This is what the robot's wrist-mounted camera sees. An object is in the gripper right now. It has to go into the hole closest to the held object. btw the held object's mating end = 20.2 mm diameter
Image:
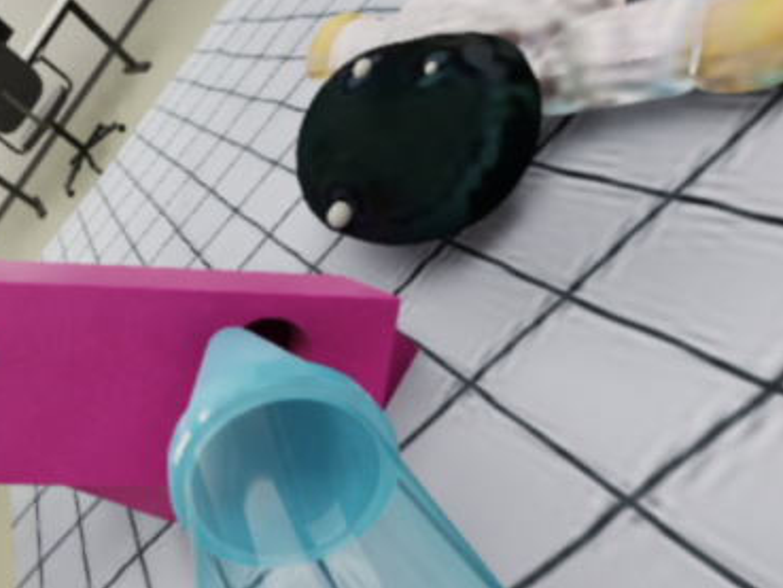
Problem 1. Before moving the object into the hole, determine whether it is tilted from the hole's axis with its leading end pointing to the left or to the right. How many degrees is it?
left, 1°

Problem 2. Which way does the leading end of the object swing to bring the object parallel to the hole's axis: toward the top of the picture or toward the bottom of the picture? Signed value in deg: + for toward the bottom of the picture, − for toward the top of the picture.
7

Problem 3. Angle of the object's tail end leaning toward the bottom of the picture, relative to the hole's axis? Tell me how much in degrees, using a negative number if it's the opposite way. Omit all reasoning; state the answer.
7

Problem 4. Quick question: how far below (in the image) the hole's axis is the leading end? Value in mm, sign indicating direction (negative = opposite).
-3.7

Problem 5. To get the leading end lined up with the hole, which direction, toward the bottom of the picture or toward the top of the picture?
down

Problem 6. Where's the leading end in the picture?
(231, 348)

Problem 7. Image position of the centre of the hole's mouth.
(268, 360)

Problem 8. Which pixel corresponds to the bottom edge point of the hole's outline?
(266, 402)

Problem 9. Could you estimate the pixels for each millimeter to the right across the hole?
4.2

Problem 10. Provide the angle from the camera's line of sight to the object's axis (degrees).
26°

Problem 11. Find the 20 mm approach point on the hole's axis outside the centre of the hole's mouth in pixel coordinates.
(293, 393)

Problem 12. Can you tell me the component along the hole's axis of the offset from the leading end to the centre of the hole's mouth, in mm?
1.8 mm

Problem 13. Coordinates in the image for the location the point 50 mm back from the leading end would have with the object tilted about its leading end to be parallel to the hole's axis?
(294, 465)

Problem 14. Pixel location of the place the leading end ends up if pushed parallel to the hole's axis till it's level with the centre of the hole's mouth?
(230, 346)
